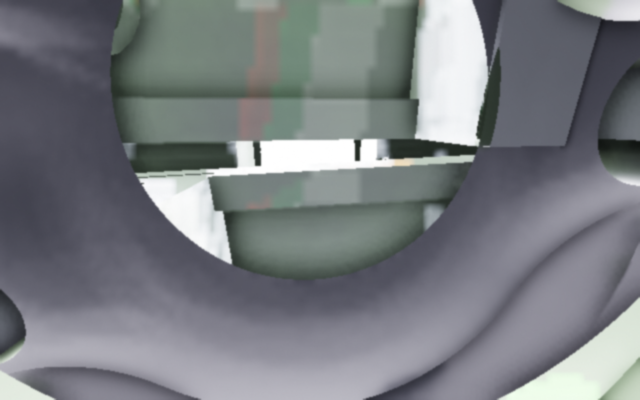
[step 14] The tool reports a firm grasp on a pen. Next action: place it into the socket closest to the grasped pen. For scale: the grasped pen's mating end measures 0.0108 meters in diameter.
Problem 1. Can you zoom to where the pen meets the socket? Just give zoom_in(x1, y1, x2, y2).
zoom_in(250, 80, 350, 180)
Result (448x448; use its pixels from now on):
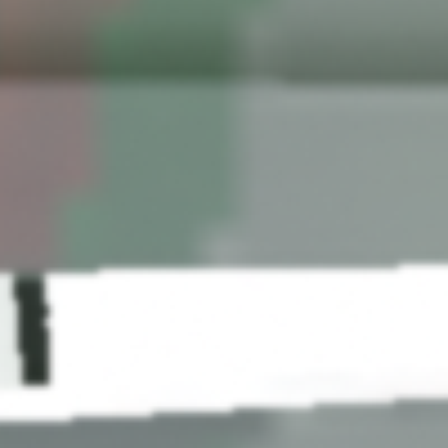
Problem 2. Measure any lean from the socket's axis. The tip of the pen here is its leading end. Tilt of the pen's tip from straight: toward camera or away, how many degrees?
Toward, 9°
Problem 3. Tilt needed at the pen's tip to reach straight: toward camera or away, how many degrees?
Away, 9°
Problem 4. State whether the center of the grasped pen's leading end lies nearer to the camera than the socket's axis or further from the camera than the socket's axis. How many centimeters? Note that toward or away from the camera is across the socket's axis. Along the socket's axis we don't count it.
nearer, 0.44 cm
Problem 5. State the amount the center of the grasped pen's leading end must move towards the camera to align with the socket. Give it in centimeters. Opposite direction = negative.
-0.44
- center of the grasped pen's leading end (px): [248, 273]
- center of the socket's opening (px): [319, 272]
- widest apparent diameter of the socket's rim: 88 px
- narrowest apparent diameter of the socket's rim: 66 px
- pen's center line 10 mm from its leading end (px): [251, 339]
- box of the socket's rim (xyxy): [275, 237, 363, 304]
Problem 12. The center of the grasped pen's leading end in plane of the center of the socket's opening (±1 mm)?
no
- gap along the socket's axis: 0.41 cm
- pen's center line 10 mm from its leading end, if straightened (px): [250, 330]
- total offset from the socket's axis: 1.02 cm
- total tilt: 9 deg
